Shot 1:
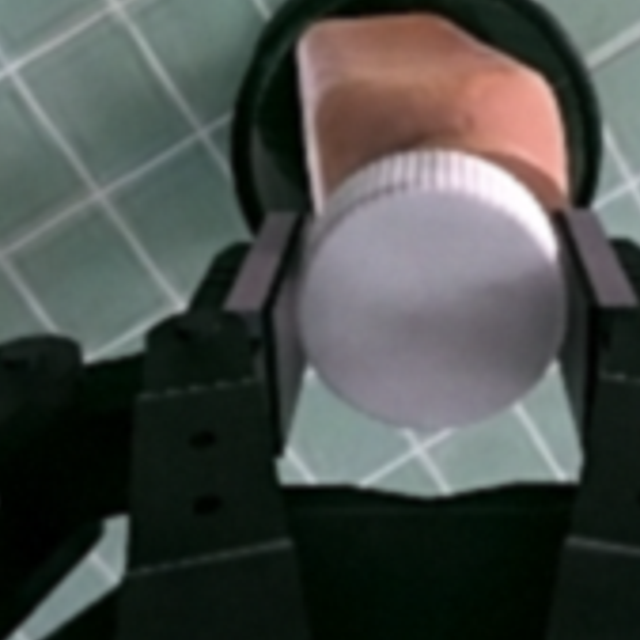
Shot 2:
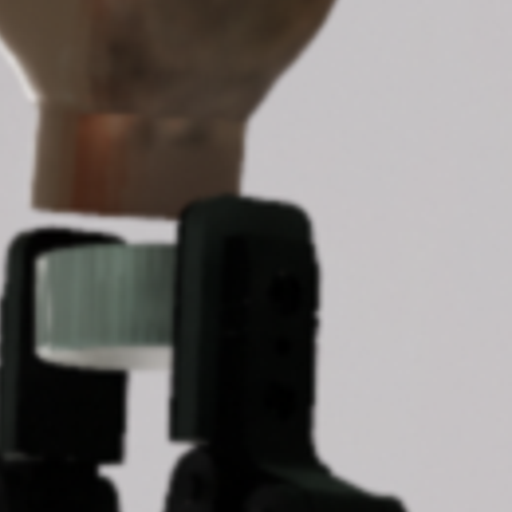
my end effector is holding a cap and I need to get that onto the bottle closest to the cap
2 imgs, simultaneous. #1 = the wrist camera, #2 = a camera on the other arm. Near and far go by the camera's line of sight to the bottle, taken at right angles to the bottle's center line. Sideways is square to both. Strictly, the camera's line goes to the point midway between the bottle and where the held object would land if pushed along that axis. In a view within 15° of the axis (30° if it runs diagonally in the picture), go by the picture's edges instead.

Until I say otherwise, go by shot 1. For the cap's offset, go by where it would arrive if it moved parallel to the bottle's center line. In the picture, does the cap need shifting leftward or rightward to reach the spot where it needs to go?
It needs shifting rightward.

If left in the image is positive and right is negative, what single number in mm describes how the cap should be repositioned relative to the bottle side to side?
-8.6 mm

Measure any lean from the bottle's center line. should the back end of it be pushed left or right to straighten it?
right

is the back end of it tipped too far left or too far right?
left
